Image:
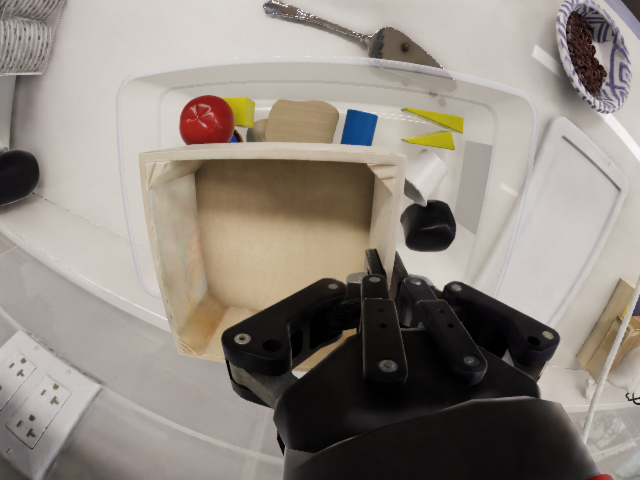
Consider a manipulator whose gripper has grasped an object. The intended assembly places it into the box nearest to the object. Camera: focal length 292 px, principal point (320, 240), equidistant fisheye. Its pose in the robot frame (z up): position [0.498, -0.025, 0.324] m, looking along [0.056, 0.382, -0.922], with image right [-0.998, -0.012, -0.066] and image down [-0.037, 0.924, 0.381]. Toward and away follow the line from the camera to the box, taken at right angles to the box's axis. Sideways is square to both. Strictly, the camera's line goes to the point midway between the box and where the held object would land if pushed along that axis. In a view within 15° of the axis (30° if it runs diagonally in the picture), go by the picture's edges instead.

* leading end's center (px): (282, 236)
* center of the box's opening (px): (313, 202)
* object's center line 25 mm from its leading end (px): (276, 251)
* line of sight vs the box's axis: 16 degrees

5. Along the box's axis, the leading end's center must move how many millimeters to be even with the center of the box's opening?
Hard to tell at this size: roughly 4 to 25 mm. A closer look would help.
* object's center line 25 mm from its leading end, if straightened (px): (275, 251)
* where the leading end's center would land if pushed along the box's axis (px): (284, 233)

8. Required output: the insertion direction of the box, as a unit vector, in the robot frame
[0.00, 0.00, -1.00]

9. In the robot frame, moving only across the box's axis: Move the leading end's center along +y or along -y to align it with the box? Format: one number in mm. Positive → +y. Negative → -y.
-24.2

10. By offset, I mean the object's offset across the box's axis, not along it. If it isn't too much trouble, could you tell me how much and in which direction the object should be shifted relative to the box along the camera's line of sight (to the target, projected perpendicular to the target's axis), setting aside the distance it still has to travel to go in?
30.6 mm toward the camera

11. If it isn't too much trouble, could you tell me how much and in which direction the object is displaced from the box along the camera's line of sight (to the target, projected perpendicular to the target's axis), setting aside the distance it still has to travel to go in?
30.6 mm away from the camera

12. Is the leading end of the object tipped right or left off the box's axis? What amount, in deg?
left, 1 degree

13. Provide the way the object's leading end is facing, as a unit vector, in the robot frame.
[0.02, 0.00, -1.00]

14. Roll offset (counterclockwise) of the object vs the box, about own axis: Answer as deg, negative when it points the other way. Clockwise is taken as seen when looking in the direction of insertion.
1
